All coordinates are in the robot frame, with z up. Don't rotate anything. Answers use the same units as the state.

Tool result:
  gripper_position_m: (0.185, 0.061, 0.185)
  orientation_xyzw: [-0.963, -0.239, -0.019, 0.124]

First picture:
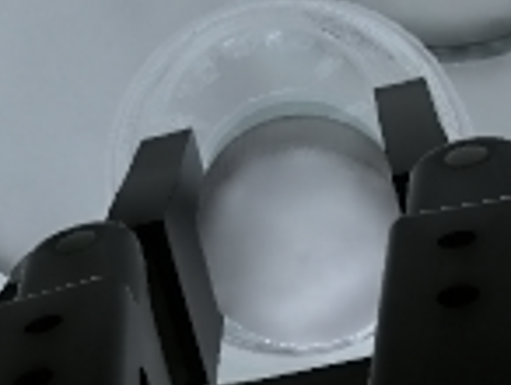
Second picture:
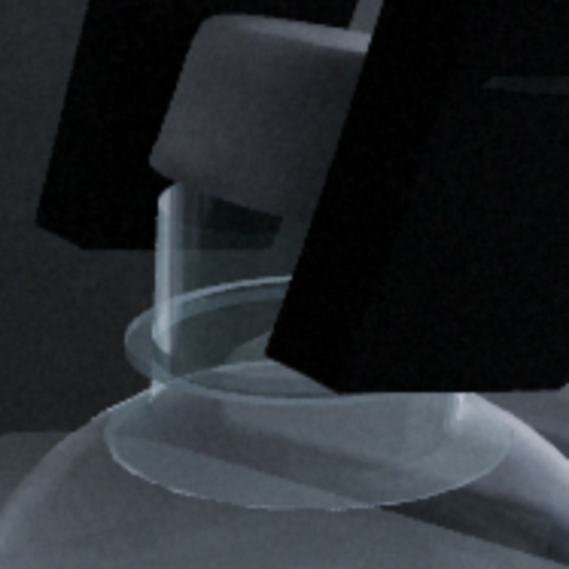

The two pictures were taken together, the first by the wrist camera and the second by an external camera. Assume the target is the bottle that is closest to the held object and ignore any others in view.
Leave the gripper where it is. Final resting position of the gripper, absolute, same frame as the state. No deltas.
(0.185, 0.061, 0.185)

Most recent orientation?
[-0.963, -0.239, -0.019, 0.124]
